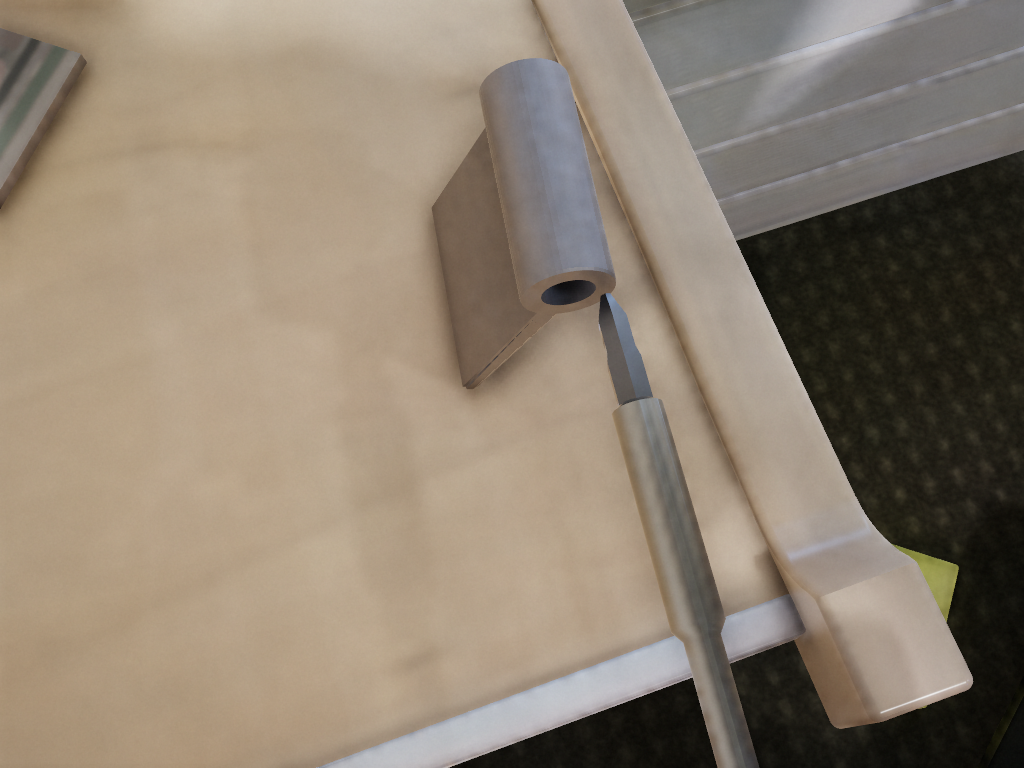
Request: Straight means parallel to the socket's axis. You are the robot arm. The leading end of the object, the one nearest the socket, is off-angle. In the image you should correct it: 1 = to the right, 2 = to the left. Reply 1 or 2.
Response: 1
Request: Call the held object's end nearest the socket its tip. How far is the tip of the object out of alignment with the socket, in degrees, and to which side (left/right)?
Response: 3 degrees, left
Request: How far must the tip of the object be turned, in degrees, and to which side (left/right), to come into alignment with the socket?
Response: 3 degrees, right
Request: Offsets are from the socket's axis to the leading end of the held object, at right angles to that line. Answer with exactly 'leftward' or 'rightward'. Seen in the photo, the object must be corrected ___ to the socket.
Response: leftward
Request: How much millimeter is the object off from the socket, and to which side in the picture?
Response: 6.2 mm to the right
